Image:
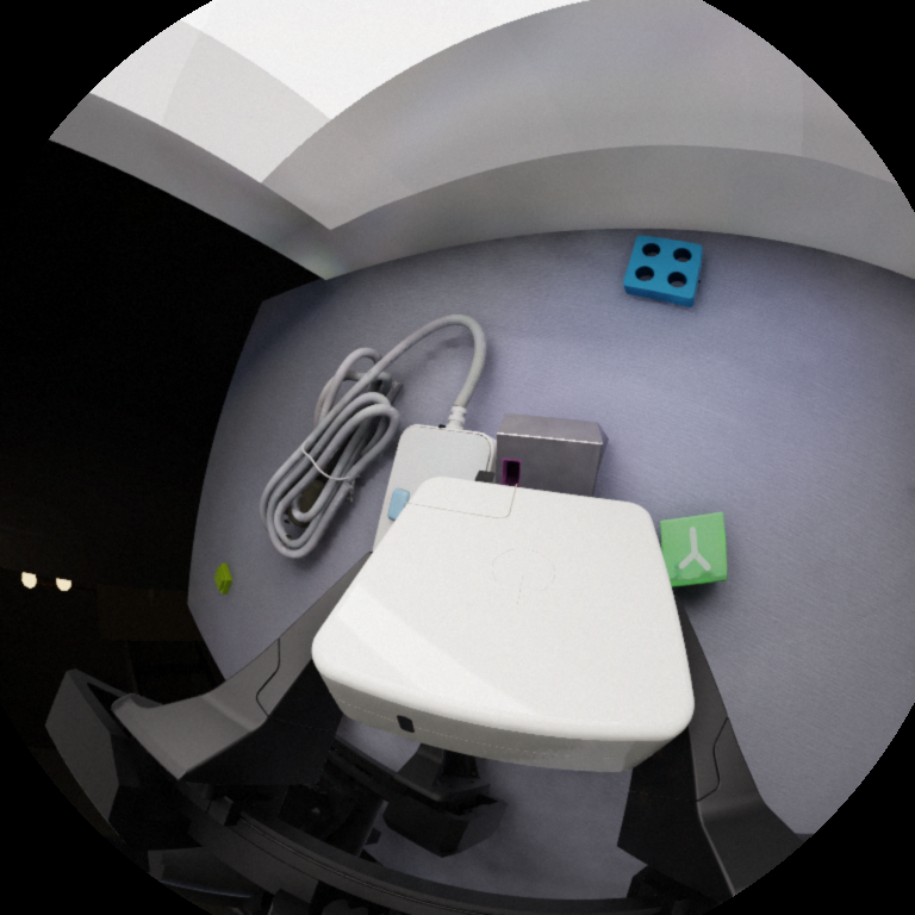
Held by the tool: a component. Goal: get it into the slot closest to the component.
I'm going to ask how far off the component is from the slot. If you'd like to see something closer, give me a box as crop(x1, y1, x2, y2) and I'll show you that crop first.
crop(380, 380, 610, 610)
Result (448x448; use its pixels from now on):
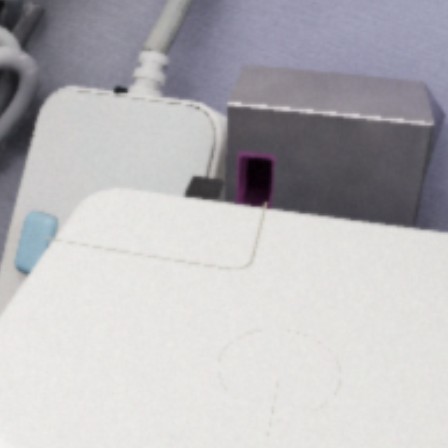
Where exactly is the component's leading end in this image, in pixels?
[206, 208]
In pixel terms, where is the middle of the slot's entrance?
[254, 187]
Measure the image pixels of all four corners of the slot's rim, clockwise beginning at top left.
[240, 155], [273, 159], [268, 218], [237, 214]
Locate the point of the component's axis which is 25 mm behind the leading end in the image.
[176, 285]
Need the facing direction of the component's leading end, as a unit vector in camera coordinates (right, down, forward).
[0.26, -0.43, 0.87]
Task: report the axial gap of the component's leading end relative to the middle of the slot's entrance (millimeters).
21
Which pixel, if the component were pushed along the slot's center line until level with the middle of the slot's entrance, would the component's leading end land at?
[225, 158]
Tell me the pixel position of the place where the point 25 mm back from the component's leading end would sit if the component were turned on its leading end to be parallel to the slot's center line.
[176, 287]
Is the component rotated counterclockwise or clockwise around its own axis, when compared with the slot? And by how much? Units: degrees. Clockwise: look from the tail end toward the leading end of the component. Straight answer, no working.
2 degrees clockwise
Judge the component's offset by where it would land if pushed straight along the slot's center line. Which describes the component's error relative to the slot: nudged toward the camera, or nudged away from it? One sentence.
It's nudged toward the camera.
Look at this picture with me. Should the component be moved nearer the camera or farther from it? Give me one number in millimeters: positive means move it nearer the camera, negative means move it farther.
-5 mm
